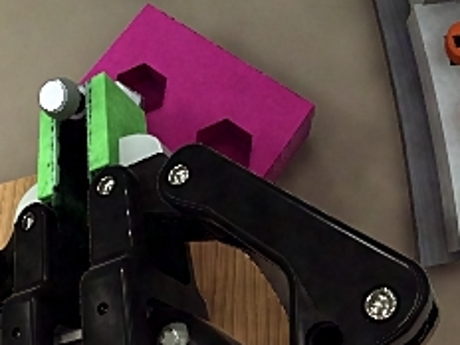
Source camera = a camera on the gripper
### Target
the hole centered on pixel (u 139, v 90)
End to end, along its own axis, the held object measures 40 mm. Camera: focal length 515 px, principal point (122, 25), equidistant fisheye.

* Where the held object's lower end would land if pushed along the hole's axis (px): (132, 128)
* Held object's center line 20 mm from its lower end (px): (89, 106)
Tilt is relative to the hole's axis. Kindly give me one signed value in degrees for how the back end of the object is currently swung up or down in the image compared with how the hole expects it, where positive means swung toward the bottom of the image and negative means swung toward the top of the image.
+10.5°
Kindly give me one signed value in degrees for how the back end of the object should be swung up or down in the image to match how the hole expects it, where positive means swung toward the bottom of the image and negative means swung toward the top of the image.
-10.5°
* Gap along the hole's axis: 16.4 mm
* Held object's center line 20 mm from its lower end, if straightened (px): (101, 93)
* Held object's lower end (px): (120, 114)
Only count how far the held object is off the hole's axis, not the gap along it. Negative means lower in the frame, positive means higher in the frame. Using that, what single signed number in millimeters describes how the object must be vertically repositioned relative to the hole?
+15.0 mm
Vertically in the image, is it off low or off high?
Low
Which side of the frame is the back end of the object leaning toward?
Left
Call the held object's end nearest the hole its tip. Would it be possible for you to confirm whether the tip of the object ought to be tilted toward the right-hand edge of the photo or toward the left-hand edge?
It ought to be tilted toward the left-hand edge.
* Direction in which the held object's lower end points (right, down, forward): [0.46, 0.27, 0.85]
